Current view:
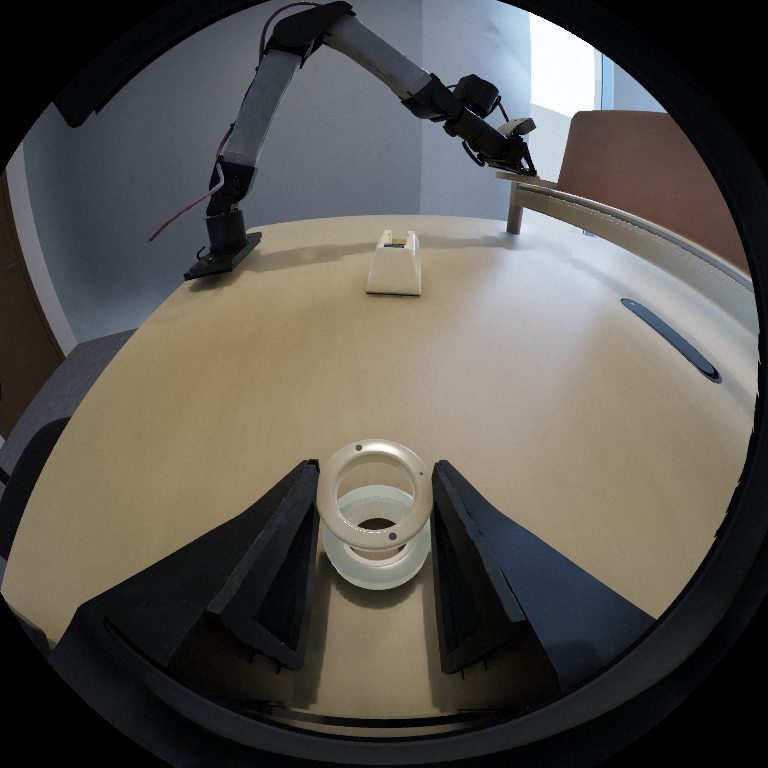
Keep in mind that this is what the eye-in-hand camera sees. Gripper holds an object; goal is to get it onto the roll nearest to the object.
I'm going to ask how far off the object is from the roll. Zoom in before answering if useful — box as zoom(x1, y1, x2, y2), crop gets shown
zoom(250, 420, 480, 650)
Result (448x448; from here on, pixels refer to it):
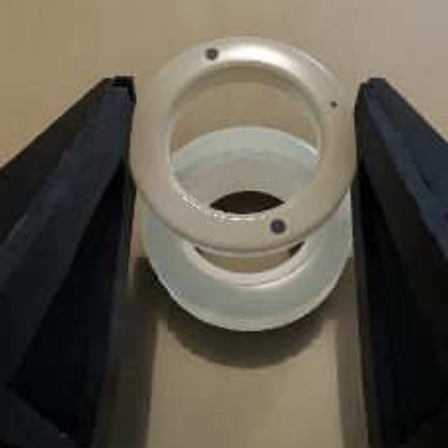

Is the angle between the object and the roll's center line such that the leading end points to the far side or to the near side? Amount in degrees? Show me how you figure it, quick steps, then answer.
If it were straight, the object would be seen about 28° from end-on
It's seen about 18° from end-on
Its top leans 28 - 18 = 10° to the near side, so its leading end points to the far side
=> far side, 10 degrees

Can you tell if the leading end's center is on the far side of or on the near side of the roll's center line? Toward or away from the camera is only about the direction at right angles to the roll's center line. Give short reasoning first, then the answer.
Leading end at (243,151), roll at (247,214)
Gap along the axis ≈ 20.7 mm
Pushed straight on, it lands at (246,196)
Its miss has a component of 17.1 px to the far side
Scale that way ≈ 4.38 px/mm
Offset = 17.1 / 4.38 = 3.9 mm
=> far side
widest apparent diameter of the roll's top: 212 px
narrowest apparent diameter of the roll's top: 191 px
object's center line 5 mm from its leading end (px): (243,142)
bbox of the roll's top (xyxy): [142, 124, 353, 316]
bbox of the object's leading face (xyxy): [134, 55, 352, 258]
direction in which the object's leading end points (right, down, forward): [-0.01, 0.64, 0.77]
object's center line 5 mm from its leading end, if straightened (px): (242,137)
